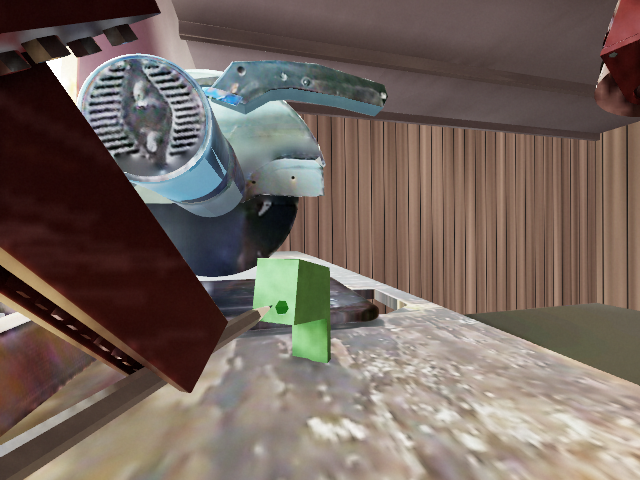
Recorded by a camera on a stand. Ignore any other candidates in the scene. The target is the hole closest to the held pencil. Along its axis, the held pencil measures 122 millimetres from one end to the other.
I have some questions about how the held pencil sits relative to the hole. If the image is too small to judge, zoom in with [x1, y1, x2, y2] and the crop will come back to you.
[220, 250, 320, 350]
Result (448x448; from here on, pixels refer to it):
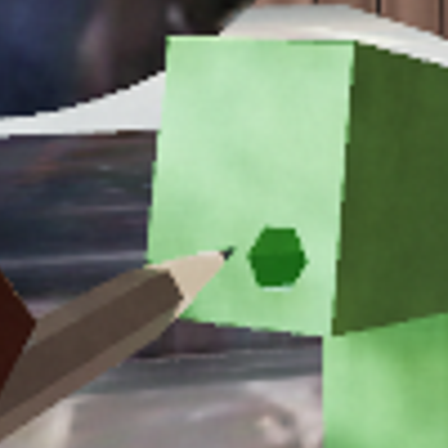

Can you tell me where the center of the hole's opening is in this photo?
(277, 258)

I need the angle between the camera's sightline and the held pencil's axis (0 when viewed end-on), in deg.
33 degrees

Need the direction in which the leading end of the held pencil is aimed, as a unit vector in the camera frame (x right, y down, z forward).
[0.31, -0.06, 0.95]

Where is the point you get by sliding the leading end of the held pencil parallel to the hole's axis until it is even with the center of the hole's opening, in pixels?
(260, 247)

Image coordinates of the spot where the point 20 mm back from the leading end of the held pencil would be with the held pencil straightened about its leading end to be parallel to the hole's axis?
(126, 255)

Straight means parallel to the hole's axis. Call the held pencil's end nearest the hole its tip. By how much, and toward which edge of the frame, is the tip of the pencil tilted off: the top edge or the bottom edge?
15° toward the top edge

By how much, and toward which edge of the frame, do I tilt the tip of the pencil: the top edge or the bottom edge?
15° toward the bottom edge

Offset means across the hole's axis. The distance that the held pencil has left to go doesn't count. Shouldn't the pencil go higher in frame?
No

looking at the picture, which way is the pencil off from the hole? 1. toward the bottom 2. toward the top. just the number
2

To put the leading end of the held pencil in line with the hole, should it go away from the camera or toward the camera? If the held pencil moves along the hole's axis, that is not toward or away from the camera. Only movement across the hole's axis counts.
Toward

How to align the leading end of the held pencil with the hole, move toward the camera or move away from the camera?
Toward

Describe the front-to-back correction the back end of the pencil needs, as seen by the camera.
Leaning away from the camera
